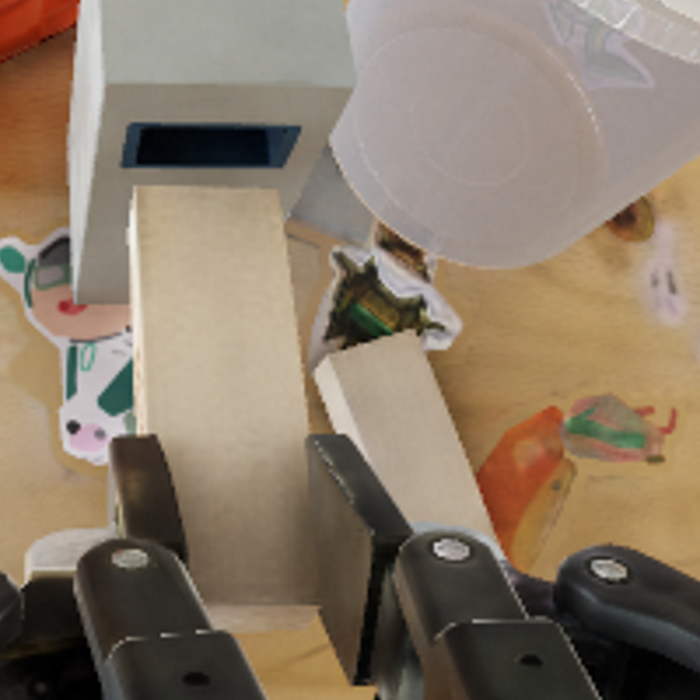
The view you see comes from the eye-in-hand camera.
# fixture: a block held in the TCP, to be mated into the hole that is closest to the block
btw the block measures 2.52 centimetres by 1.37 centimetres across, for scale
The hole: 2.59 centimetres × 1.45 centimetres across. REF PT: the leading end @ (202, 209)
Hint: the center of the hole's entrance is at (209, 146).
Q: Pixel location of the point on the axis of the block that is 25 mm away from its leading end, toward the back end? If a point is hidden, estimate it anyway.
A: (212, 330)

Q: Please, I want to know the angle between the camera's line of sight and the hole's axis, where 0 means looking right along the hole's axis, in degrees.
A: 62

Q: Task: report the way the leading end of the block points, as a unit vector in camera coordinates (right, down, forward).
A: [-0.01, -0.87, 0.50]

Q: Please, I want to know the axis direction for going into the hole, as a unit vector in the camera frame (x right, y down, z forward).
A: [-0.03, -0.95, 0.30]

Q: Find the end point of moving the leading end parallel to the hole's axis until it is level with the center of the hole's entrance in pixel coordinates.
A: (196, 147)

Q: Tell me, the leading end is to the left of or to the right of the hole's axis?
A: Left

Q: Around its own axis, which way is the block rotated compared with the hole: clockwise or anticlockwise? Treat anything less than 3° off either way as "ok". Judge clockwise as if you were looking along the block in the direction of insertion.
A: ok

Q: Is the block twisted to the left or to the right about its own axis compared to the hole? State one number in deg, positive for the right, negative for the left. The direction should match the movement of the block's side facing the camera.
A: 0

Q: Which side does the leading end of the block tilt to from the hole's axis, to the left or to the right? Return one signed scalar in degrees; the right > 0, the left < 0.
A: 0

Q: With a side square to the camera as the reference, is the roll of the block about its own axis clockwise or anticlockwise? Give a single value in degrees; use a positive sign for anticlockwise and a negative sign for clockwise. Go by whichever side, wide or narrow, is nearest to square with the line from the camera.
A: -10

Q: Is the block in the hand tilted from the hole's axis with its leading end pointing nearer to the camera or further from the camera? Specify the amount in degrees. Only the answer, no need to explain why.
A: 13° further

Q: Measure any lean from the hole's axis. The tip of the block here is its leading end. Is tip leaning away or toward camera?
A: away
